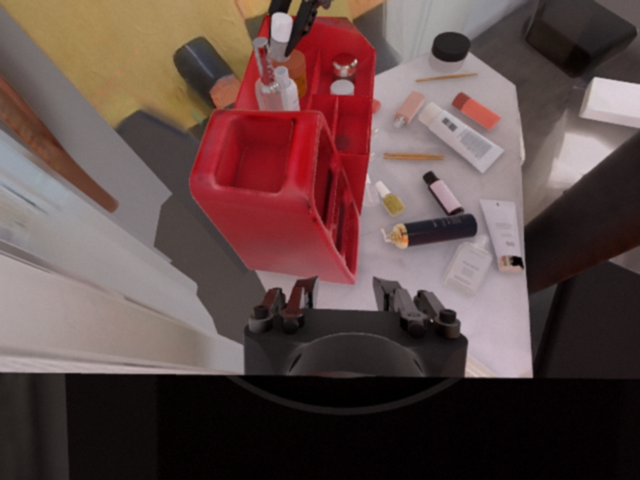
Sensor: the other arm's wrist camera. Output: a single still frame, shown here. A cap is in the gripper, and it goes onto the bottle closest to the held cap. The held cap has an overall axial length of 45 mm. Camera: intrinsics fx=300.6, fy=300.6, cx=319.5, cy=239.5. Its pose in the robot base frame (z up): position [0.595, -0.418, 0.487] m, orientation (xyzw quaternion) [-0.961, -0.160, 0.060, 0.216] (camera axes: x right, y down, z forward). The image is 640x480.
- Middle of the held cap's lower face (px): (279, 56)
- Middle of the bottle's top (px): (280, 70)
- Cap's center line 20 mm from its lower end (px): (280, 40)
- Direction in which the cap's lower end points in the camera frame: [-0.18, 0.49, 0.85]
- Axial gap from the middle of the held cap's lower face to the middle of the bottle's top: 21.2 mm
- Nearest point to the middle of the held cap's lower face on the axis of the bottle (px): (277, 55)
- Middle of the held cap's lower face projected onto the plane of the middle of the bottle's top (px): (282, 72)
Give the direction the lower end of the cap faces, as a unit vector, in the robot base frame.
[-0.19, -0.15, -0.97]
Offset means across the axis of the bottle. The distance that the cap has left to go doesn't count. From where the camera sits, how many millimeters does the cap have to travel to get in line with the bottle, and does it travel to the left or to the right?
2.3 mm, to the left
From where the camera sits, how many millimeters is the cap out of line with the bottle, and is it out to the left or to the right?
2.3 mm, to the right
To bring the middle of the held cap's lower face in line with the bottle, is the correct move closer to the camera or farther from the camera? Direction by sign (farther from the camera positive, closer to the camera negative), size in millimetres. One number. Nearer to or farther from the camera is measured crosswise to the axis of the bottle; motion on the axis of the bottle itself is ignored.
+3.3
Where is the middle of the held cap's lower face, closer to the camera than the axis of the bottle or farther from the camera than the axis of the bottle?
Closer
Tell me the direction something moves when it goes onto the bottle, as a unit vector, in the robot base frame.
[0.00, 0.00, -1.00]
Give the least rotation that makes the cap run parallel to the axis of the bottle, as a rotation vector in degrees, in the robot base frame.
[8, -11, 0]
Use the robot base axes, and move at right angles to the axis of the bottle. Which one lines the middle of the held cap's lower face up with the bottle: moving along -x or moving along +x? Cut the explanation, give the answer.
-x
